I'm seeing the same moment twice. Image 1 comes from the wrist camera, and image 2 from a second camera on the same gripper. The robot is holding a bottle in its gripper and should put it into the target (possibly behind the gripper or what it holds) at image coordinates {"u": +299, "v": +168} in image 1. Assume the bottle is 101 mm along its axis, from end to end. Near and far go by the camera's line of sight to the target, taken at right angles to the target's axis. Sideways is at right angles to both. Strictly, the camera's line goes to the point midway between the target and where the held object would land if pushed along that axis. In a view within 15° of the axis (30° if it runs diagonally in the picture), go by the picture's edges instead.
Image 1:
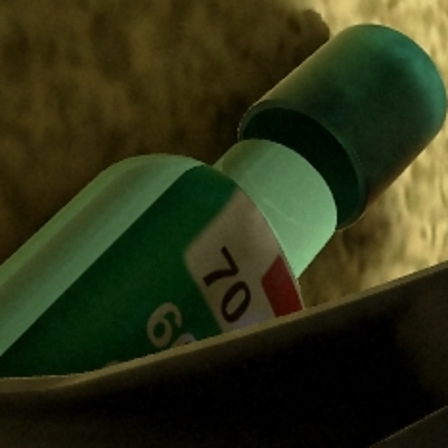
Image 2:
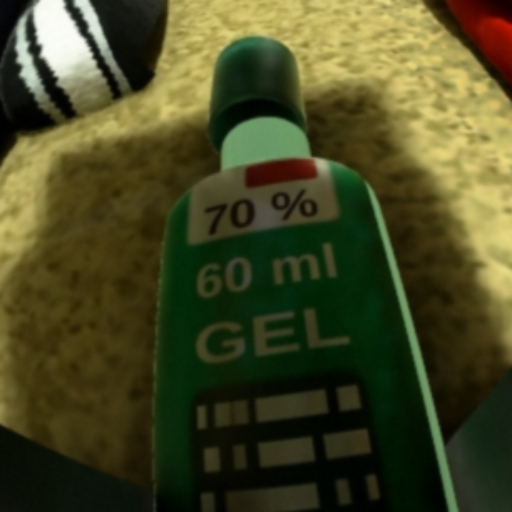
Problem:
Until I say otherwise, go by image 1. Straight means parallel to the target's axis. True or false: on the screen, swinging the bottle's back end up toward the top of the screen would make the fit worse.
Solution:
False
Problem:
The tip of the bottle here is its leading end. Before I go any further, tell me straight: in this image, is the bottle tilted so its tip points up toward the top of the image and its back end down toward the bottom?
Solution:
Yes
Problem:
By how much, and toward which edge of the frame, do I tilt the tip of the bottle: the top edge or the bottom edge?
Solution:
3° toward the bottom edge
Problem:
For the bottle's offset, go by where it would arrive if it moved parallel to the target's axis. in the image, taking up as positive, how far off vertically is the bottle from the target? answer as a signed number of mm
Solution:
-0.7 mm
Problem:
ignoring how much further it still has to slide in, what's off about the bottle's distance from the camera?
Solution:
it's too far
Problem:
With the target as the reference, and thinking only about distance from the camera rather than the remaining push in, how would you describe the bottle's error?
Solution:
Further from the camera than the target
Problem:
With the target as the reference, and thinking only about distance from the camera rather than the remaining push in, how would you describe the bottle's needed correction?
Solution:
Closer to the camera
